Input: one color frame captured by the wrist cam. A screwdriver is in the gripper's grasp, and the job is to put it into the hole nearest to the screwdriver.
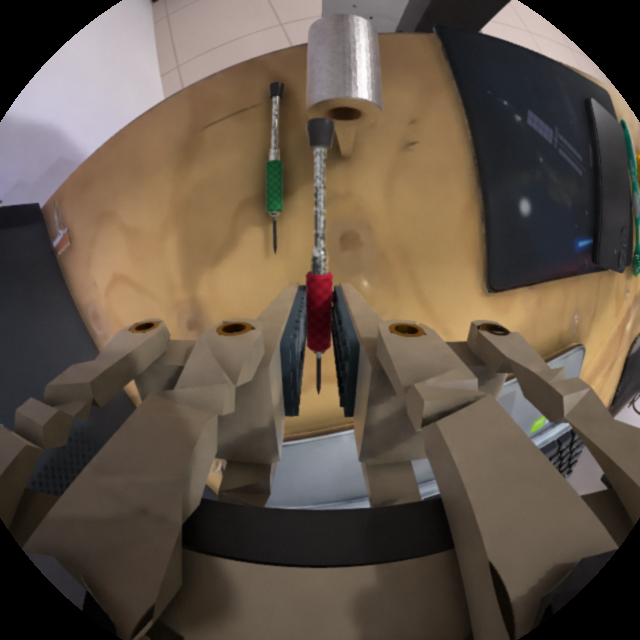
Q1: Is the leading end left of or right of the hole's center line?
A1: Left
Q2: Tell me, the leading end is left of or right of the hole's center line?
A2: Left
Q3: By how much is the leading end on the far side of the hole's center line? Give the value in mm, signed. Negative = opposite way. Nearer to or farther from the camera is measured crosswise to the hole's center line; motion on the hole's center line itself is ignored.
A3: -5.6
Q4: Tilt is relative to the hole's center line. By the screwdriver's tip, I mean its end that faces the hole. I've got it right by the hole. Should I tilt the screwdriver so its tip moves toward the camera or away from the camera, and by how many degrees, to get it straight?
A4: Tip away from the camera, 4°
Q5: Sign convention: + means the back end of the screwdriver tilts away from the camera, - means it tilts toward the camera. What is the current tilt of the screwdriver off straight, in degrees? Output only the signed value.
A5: +4
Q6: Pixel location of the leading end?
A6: [320, 121]
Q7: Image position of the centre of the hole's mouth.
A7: [344, 114]
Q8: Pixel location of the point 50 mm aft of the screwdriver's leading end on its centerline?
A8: [319, 261]
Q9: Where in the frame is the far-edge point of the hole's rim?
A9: [343, 120]
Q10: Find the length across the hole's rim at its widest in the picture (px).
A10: 35 px
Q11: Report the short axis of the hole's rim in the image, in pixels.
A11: 13 px
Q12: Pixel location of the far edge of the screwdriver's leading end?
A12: [321, 125]
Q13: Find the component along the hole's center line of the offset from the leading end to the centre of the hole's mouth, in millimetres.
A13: 5.6 mm
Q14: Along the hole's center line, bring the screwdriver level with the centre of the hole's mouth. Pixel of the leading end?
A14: [320, 107]
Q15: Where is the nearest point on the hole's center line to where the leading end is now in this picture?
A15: [344, 127]
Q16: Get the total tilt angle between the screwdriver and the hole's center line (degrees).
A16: 4°
